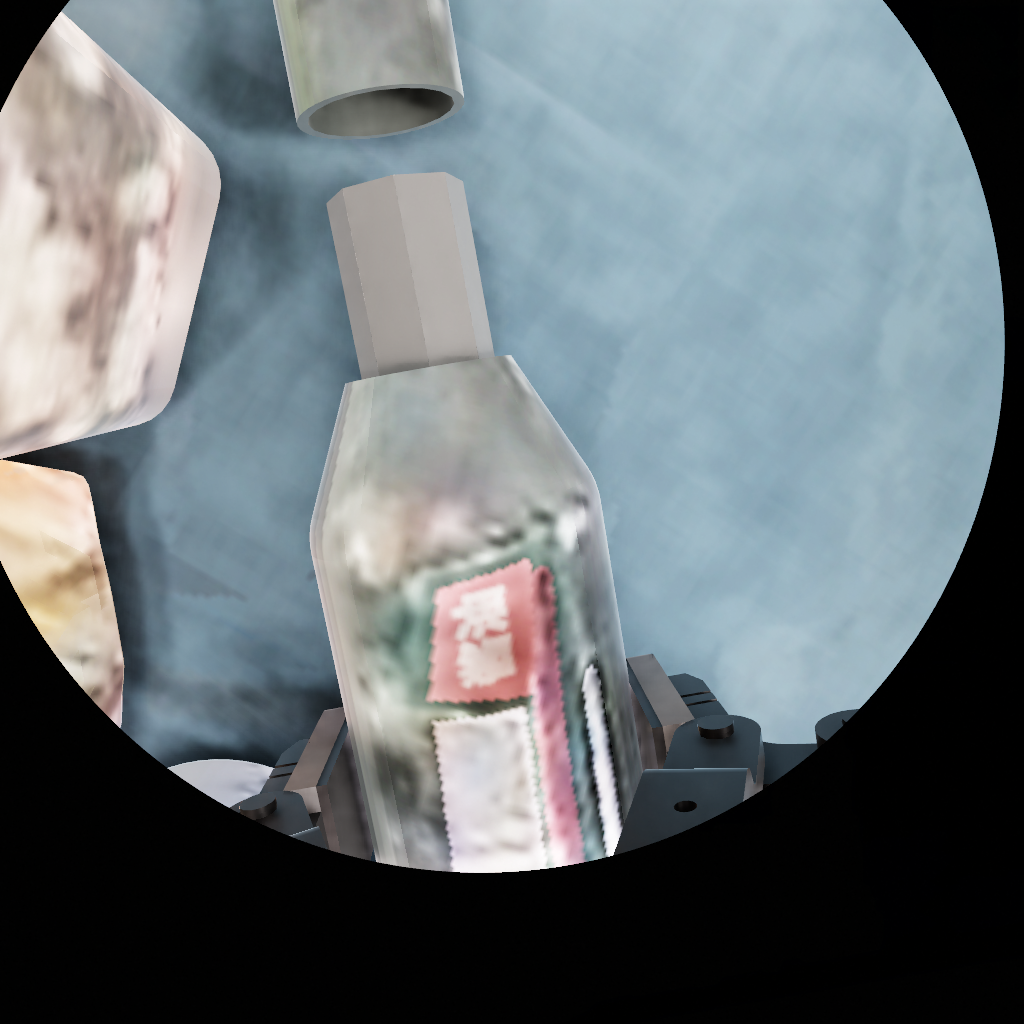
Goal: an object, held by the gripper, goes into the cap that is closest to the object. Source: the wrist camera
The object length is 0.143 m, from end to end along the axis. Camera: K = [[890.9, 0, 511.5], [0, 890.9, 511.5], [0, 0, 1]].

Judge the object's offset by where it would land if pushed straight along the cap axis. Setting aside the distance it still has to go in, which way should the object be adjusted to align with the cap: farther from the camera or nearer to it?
Farther
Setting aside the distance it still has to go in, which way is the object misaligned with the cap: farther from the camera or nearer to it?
Nearer
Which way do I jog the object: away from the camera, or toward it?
away
